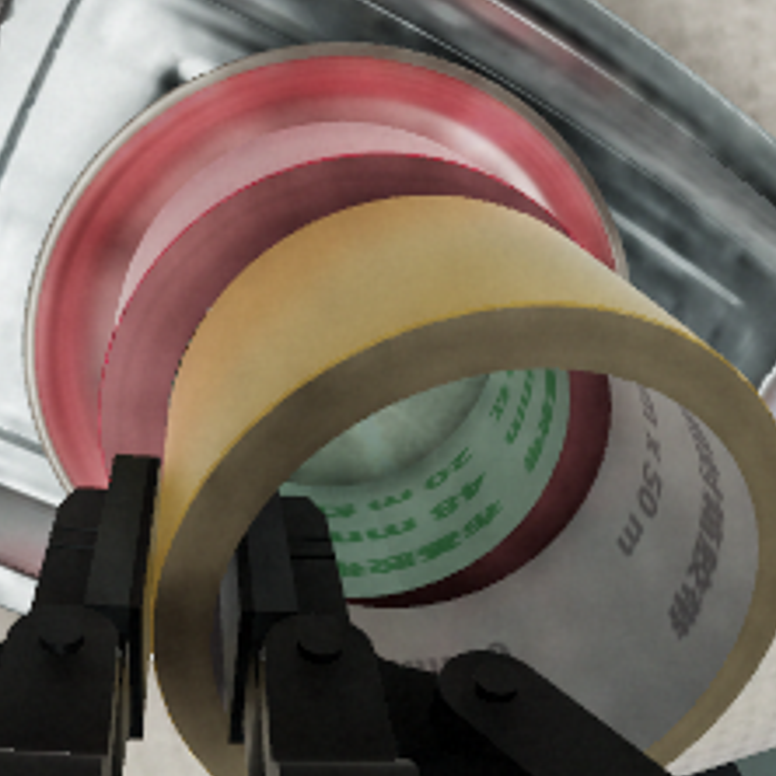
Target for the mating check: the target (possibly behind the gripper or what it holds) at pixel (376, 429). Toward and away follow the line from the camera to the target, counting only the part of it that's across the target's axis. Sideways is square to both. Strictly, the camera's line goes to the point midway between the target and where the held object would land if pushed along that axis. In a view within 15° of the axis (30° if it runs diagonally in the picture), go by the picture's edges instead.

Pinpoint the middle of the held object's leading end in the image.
[418, 442]

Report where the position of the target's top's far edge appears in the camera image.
[465, 621]

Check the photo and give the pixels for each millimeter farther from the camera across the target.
4.8

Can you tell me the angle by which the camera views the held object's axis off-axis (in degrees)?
30

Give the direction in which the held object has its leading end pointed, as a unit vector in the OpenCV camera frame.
[-0.04, -0.47, 0.88]

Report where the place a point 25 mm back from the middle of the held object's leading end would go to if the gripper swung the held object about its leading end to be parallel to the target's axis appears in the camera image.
[453, 511]

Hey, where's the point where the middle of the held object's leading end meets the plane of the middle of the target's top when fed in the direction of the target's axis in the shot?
[414, 434]

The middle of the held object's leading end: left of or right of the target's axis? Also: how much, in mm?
6 mm right

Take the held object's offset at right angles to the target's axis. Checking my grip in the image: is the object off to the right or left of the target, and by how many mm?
Right, 6 mm

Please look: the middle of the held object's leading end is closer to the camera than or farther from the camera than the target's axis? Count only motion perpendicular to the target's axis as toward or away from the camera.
Farther

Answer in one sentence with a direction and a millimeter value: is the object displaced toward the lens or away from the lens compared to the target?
It is displaced 4 mm away from the lens.

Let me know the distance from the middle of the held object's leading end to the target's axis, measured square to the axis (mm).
8
